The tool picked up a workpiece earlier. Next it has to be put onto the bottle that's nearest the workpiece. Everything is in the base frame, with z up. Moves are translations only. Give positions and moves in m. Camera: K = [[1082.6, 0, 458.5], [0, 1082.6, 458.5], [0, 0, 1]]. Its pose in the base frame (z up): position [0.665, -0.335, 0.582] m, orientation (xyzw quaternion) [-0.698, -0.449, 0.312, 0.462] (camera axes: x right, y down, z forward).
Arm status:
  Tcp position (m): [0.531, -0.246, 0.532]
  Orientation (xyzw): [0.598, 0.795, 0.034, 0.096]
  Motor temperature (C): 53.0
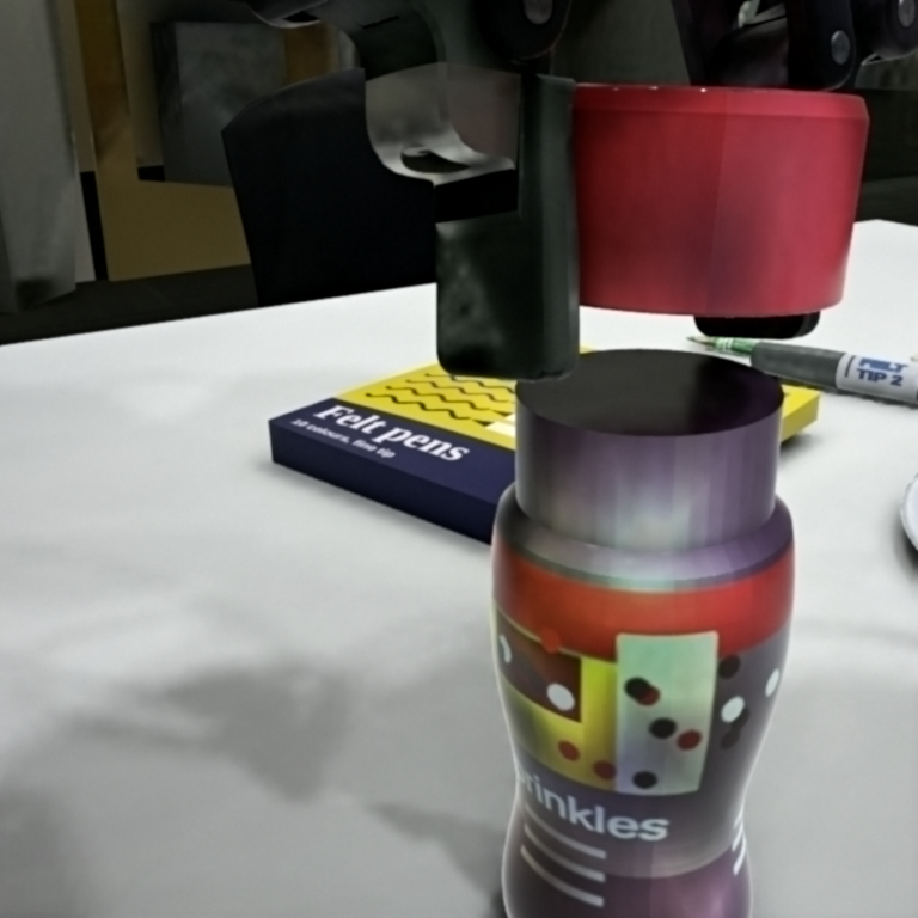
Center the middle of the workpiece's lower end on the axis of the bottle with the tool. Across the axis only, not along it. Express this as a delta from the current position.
[-0.004, 0.001, 0.000]
